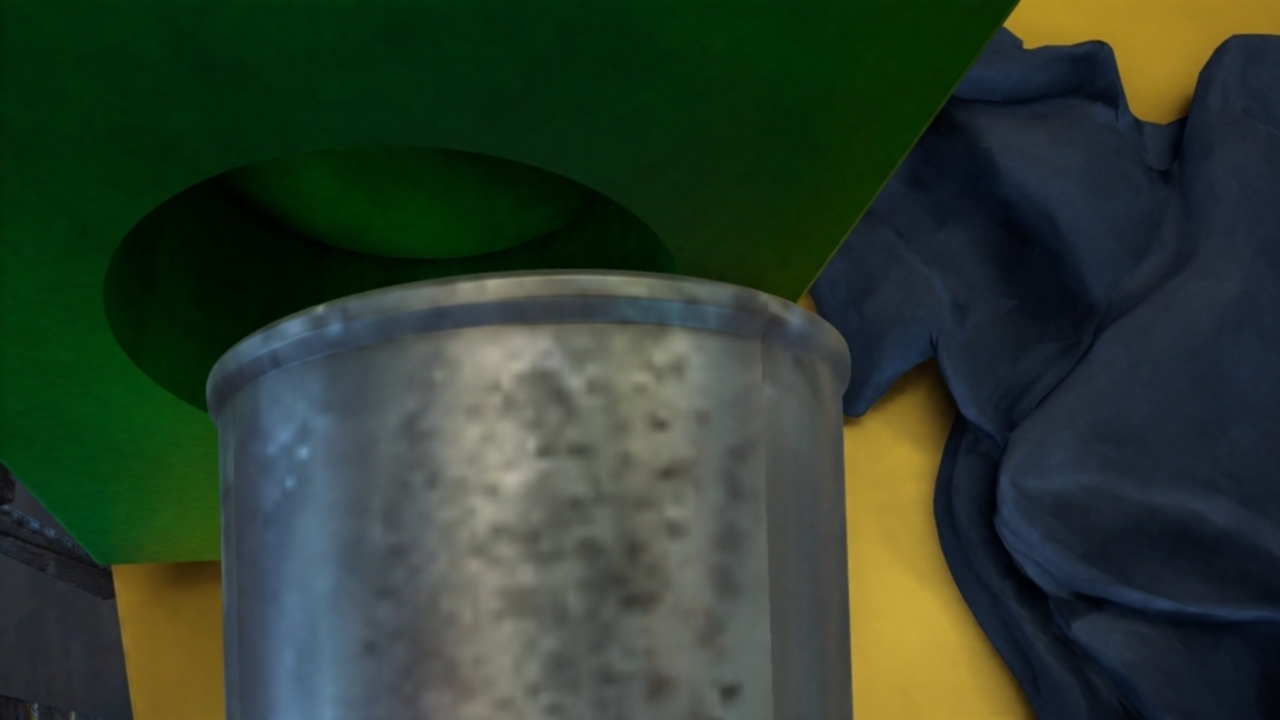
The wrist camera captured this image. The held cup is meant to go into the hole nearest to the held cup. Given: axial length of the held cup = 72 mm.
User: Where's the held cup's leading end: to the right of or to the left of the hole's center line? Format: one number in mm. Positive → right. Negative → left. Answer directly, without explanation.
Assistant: +13.7
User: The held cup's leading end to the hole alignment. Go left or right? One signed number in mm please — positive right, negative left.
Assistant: -13.7
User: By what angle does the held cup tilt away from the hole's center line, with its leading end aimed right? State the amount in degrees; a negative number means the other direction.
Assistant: +1
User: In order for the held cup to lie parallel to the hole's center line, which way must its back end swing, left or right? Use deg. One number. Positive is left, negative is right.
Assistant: -1
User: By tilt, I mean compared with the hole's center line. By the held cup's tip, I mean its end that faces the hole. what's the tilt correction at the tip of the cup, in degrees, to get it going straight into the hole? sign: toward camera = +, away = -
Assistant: -10°
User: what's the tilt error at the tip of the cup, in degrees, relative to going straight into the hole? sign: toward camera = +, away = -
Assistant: +10°
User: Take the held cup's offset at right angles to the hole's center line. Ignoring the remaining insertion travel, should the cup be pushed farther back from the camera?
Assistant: Yes.
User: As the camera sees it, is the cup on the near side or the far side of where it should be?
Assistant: the near side
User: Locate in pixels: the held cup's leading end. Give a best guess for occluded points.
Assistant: (540, 396)
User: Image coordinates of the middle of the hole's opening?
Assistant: (417, 340)
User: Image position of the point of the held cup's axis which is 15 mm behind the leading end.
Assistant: (547, 537)
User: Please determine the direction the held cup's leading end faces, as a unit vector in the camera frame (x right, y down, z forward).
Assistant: [-0.08, -0.95, 0.31]
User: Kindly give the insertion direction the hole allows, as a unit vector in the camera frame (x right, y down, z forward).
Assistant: [-0.12, -0.88, 0.47]
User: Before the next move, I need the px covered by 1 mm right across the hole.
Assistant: 8.3
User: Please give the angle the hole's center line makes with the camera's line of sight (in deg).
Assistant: 60
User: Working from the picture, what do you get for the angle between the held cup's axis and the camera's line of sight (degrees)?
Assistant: 74
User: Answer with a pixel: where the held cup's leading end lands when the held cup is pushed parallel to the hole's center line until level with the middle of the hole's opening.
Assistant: (532, 286)
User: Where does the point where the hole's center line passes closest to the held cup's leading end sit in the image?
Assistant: (417, 445)
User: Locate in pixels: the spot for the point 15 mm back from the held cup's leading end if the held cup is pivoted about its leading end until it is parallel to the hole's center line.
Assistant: (550, 531)
